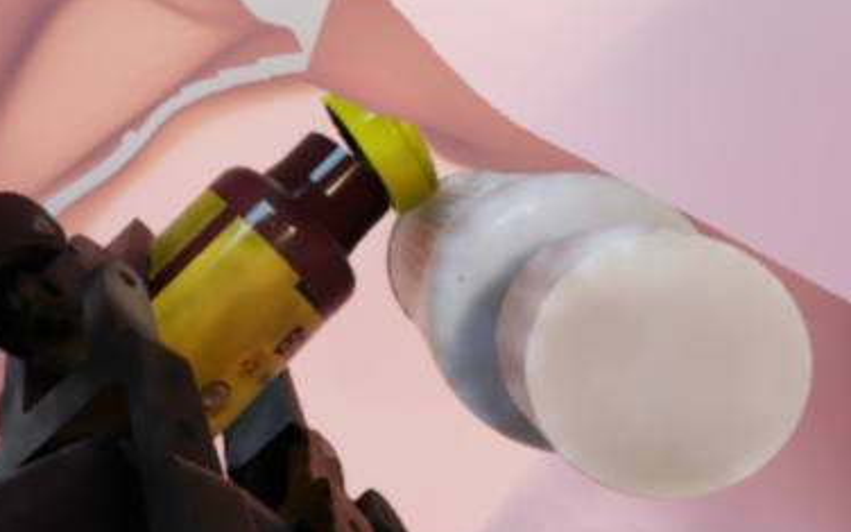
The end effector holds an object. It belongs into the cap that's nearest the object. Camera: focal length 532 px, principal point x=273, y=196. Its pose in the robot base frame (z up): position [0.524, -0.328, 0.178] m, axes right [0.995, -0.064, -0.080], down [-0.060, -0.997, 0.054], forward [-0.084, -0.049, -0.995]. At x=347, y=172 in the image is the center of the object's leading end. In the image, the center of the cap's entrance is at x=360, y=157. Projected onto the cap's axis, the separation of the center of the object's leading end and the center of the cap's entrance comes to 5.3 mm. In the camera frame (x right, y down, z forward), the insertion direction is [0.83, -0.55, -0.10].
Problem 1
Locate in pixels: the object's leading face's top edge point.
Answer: x=308, y=133
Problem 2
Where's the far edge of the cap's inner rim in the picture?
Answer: x=356, y=160
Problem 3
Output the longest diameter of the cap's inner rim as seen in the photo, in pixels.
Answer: 127 px
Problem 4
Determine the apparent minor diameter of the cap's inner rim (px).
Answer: 10 px
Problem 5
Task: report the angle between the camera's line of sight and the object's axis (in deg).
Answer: 75.4°
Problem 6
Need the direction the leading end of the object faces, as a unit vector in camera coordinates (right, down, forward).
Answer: [0.71, -0.70, 0.13]
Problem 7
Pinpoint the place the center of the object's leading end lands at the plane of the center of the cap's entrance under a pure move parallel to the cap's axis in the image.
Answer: x=363, y=162
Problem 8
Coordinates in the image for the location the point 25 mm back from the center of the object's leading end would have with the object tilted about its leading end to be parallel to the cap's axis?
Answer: x=273, y=221
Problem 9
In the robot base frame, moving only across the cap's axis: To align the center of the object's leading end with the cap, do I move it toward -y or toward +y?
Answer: +y
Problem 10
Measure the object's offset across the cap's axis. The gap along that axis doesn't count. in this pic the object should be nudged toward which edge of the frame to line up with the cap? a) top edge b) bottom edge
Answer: a
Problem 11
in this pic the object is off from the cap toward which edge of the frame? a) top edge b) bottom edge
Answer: b
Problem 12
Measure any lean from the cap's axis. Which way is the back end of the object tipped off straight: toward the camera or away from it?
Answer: The back end is tipped toward the camera.
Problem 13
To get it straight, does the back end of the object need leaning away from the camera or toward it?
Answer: Away from the camera
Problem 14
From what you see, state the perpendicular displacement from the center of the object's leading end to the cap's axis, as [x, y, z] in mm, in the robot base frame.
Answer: [-0.8, 1.5, 0.1]
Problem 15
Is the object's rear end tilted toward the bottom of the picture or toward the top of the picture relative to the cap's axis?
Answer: down
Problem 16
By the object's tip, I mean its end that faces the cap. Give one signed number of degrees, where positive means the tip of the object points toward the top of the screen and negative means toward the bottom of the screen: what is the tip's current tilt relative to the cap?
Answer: 11.5
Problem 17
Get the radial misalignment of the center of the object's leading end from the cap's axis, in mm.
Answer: 1.7 mm
